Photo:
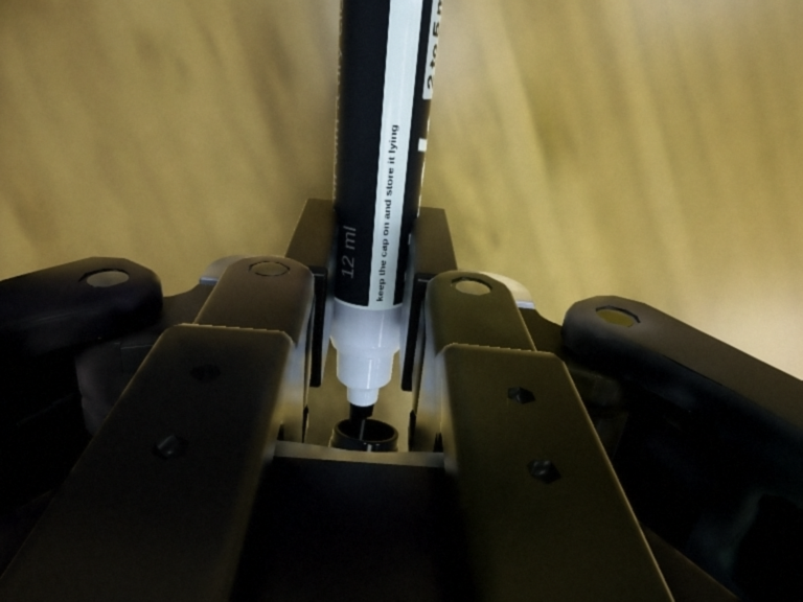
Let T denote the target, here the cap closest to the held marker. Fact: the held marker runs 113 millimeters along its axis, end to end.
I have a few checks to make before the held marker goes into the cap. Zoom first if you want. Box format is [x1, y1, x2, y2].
[260, 270, 480, 490]
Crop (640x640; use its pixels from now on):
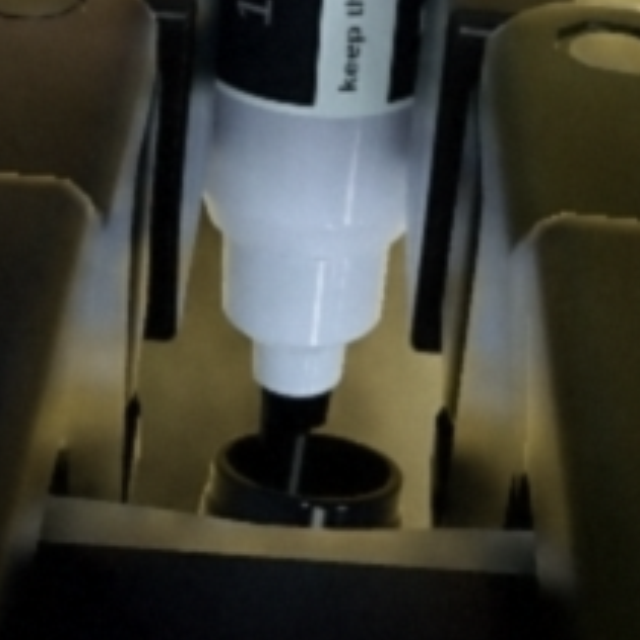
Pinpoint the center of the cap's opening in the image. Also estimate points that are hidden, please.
(309, 463)
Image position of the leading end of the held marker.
(280, 446)
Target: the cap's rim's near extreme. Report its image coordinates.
(305, 496)
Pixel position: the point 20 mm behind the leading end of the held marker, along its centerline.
(296, 221)
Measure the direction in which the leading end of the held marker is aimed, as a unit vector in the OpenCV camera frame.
[-0.09, 0.92, 0.38]
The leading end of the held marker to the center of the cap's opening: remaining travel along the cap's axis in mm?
1.0 mm
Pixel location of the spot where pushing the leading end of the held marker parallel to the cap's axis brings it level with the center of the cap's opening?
(278, 458)
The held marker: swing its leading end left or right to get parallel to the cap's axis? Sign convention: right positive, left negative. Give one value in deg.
-3
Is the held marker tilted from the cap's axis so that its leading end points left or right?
right
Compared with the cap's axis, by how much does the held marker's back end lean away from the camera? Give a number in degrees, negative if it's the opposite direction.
-14
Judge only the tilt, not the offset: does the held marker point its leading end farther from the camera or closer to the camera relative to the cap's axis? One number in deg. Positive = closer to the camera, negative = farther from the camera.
-14
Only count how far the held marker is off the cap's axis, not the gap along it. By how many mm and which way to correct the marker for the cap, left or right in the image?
2.4 mm right
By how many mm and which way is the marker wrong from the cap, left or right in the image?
2.4 mm left
